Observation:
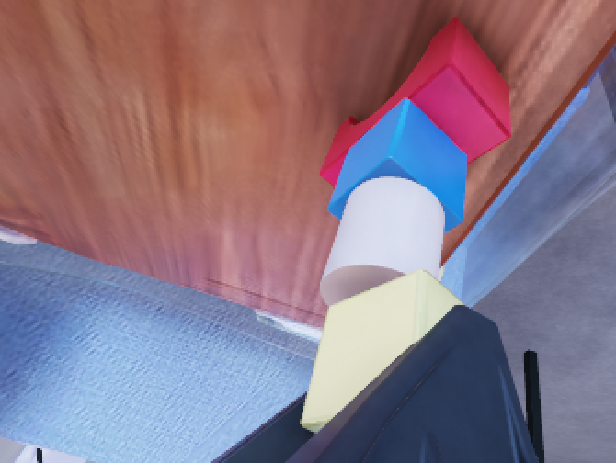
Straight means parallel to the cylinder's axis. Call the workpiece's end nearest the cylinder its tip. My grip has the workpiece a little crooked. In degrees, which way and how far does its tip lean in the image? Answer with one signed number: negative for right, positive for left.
3°
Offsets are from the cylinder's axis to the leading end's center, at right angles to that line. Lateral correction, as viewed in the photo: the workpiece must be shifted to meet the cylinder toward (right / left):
Left
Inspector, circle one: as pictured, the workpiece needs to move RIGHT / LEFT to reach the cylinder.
Left
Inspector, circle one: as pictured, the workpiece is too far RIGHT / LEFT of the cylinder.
Right
